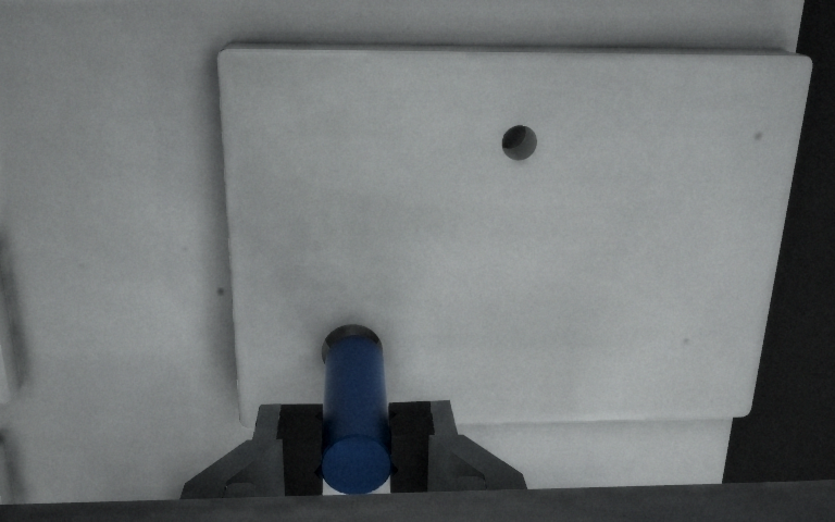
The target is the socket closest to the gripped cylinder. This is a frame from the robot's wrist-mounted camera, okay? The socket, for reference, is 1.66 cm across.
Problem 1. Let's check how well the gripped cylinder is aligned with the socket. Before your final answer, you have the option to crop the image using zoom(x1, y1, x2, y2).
zoom(270, 280, 490, 500)
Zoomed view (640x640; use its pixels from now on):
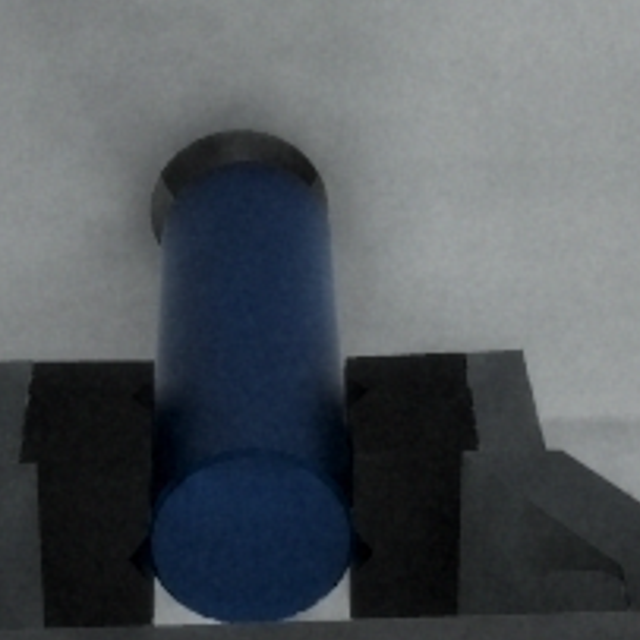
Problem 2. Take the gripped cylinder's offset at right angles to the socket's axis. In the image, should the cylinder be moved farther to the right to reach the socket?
No
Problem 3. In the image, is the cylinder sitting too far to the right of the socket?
Yes
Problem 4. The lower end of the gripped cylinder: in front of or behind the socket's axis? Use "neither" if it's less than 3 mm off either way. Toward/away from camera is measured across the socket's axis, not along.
neither
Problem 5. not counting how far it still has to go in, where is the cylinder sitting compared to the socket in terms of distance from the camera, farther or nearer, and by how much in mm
farther, 2 mm
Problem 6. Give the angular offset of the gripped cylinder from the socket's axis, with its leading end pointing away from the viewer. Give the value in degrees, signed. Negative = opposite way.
0
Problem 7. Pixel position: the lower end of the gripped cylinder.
(246, 234)
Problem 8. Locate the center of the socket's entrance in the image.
(239, 211)
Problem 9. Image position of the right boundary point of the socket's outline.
(328, 210)
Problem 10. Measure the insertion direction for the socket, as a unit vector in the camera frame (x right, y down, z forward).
[-0.07, -0.34, 0.94]
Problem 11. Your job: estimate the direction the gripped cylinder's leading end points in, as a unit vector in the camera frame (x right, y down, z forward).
[-0.07, -0.35, 0.93]
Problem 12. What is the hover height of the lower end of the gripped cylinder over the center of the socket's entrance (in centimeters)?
0.1 cm
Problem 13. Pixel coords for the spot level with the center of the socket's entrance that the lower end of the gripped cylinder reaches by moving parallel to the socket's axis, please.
(246, 228)
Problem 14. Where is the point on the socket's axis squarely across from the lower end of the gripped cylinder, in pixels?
(239, 218)
